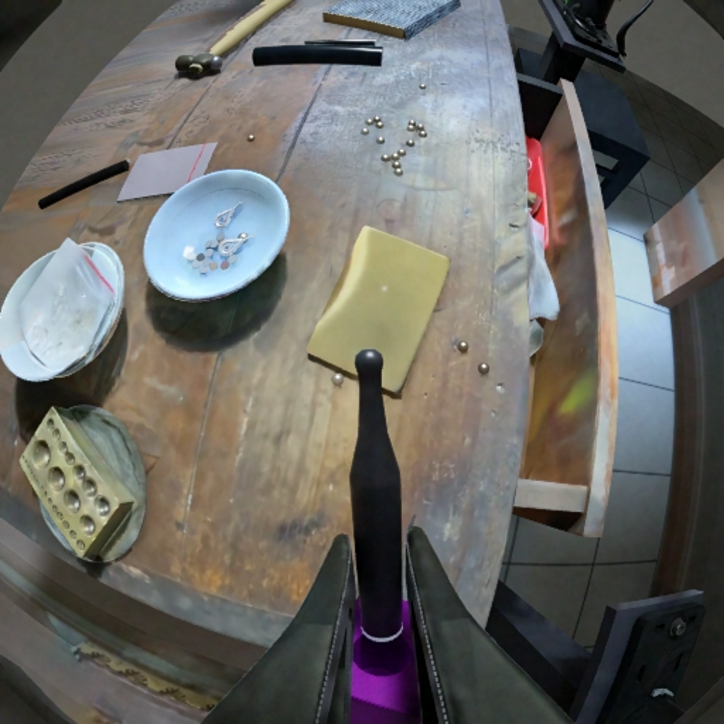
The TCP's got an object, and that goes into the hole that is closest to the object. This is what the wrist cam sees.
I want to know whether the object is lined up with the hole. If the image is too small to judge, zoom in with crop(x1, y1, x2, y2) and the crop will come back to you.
crop(290, 494, 520, 724)
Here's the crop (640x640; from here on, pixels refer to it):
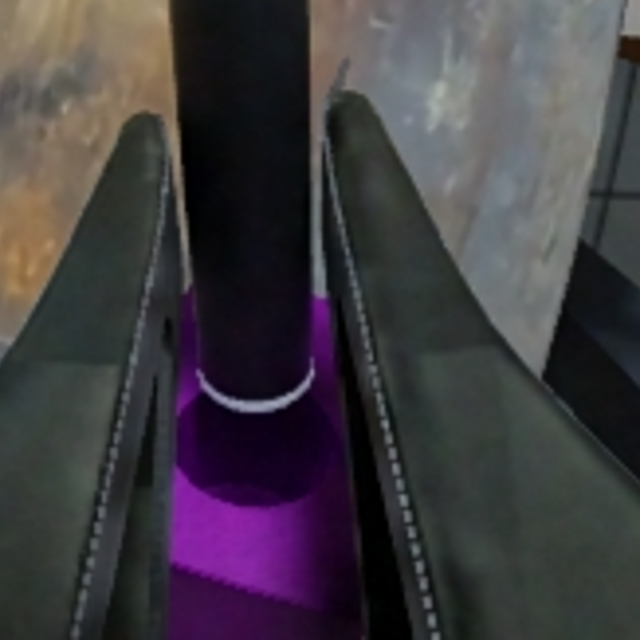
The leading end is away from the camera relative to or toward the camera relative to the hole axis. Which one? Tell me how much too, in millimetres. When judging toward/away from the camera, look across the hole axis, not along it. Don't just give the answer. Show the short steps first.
Leading end at (256, 381), hole at (254, 441)
Gap along the axis ≈ 4.7 mm
Pushed straight in, it lands at (253, 402)
Its miss has a component of 38.8 px away from the camera
Scale that way ≈ 6.65 px/mm
Offset = 38.8 / 6.65 = 5.8 mm
Final answer: away, 5.8 mm
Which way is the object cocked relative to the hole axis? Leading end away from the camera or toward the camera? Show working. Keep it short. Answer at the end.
Leading end at (256, 381)
50 mm back along its center line: (240, 26)
If it were straight, that would be at (305, 54)
The difference has a component of 25.2 px away from the camera
At about 6.45 px/mm, that's 25.2 / 6.45 = 3.9 mm
Its rear end leans asin(3.9 / 50) = 4° that way, so its leading end points toward the camera
Final answer: toward
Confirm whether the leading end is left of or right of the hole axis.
left
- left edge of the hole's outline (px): (172, 428)
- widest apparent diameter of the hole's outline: 167 px
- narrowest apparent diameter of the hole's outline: 128 px
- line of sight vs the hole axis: 32 degrees
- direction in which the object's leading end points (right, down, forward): [0.06, 0.99, 0.14]
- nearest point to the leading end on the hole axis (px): (258, 421)
